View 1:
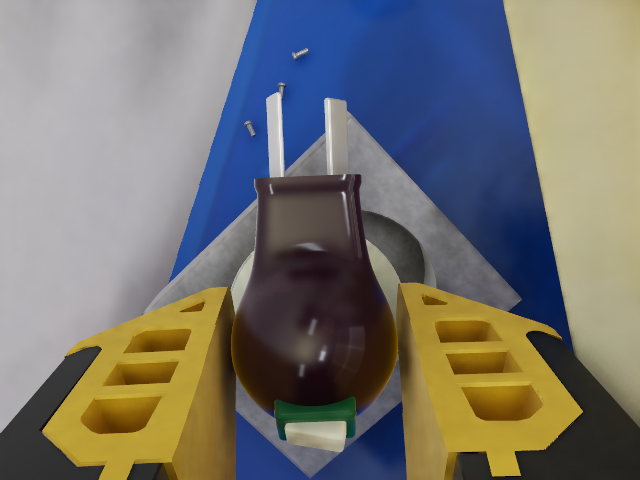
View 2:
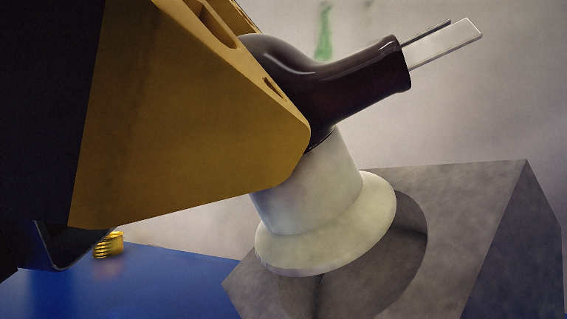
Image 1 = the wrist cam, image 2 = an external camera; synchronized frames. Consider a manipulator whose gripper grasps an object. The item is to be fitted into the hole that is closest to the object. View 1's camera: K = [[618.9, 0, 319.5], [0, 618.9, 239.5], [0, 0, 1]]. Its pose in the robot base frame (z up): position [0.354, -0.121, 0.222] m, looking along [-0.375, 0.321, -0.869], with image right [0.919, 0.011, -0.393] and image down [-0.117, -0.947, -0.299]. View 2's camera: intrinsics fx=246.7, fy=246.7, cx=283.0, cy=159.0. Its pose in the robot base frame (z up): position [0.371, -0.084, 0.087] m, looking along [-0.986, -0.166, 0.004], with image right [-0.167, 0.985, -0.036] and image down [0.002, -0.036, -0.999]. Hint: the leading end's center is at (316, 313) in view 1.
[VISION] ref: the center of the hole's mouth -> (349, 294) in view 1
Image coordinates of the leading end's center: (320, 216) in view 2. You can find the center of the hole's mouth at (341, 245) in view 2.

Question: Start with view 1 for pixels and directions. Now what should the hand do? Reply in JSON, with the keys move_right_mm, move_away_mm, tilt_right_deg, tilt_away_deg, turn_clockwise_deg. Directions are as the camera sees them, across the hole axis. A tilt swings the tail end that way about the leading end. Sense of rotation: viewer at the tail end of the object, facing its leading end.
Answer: {"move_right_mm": 9.4, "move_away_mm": -2.6, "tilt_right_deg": 0, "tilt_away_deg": 12, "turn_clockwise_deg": 0}
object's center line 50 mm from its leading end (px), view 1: (313, 353)
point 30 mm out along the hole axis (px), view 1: (355, 335)
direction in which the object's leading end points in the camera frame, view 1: [0.01, -0.04, 1.00]
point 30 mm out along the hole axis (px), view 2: (281, 172)
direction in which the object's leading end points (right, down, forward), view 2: [0.44, 0.85, 0.30]
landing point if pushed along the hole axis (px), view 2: (331, 229)
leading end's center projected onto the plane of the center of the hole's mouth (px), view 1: (317, 305)
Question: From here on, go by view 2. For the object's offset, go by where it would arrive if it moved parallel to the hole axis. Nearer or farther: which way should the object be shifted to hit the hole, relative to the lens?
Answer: Nearer
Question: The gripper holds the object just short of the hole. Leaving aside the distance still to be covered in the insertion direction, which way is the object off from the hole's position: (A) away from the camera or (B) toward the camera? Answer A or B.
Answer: A
